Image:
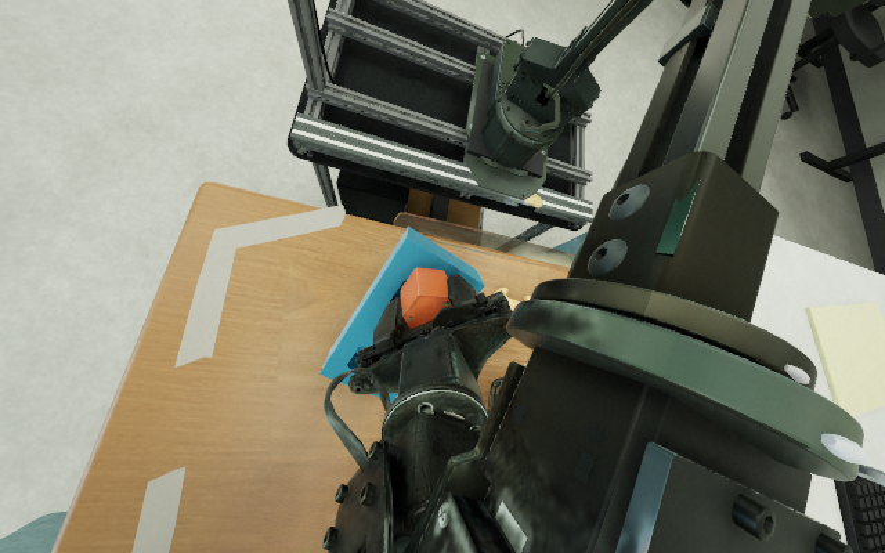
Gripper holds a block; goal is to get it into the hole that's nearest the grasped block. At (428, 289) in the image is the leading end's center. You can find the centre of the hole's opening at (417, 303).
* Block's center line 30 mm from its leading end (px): (431, 311)
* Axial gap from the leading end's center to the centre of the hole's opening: 4.8 mm
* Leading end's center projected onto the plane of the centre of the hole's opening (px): (427, 286)

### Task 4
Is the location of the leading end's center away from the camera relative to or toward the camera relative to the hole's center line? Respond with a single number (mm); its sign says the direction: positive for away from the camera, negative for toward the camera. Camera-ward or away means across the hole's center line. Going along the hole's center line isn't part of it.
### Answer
-15.3

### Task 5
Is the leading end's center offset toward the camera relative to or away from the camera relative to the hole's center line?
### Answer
Toward

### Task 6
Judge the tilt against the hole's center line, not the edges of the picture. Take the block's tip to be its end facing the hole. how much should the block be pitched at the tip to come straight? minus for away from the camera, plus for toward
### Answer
-6°

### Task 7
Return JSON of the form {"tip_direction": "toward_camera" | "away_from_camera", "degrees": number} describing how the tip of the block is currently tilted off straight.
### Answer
{"tip_direction": "toward_camera", "degrees": 6}

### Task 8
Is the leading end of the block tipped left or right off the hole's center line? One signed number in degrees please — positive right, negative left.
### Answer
-3
